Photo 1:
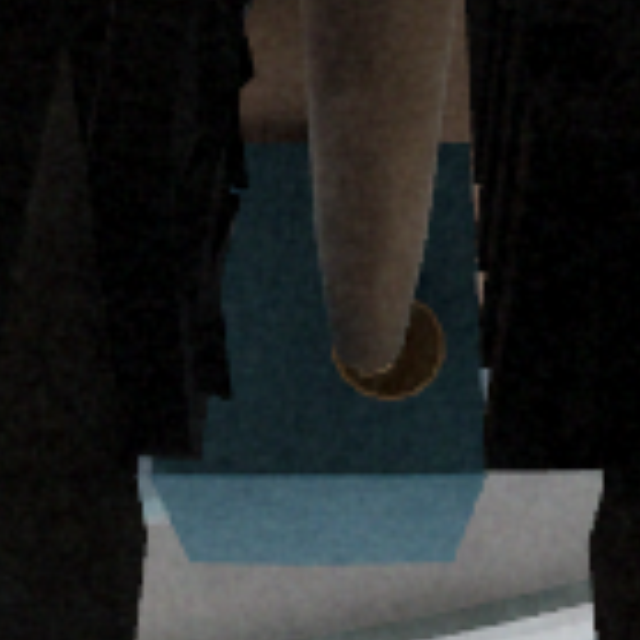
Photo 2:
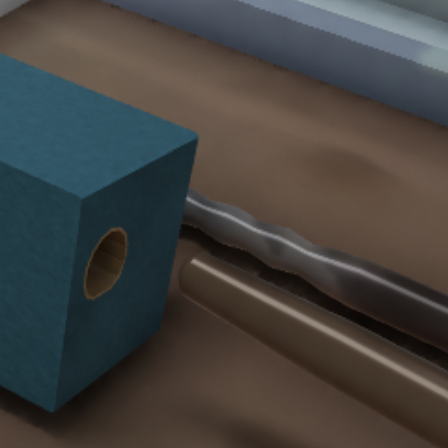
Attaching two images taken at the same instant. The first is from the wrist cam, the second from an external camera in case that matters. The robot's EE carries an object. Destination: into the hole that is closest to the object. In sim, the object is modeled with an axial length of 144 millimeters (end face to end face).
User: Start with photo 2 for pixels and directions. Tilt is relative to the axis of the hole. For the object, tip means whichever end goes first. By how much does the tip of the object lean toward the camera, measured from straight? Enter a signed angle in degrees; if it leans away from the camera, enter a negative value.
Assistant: 3°

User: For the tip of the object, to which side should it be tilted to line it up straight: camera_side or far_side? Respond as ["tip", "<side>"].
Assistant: ["tip", "far_side"]

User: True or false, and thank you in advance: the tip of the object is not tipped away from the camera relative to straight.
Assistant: True

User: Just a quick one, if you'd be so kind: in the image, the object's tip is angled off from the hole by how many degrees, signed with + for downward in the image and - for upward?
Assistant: -4°

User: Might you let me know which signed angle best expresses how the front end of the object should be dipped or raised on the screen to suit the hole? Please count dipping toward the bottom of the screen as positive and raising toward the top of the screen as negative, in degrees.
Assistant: +4°

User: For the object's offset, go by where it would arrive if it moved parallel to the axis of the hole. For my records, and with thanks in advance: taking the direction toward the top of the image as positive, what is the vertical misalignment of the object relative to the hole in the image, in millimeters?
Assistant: +3 mm
